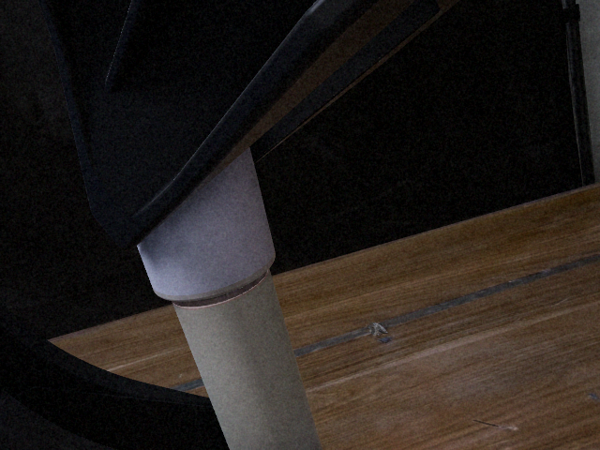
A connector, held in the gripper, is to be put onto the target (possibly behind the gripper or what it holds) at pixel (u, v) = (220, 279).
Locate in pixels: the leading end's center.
[216, 269]
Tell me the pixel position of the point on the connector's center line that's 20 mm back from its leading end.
[195, 201]
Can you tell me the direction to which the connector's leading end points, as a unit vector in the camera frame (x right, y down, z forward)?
[0.20, 0.92, 0.33]
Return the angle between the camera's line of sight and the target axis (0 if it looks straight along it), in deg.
67°
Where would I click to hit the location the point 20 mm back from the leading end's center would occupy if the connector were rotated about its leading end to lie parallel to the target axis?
[192, 201]
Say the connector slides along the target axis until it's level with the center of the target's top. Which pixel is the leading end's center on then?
[217, 275]
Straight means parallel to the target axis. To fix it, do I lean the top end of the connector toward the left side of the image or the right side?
Left side
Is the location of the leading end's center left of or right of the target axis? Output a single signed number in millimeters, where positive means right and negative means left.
-0.2
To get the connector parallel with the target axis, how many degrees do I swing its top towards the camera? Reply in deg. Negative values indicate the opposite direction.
-1
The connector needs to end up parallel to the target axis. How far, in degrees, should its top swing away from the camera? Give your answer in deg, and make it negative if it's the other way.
1
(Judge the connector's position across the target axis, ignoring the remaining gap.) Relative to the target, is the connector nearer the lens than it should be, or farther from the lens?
Farther
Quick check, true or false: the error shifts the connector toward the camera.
False
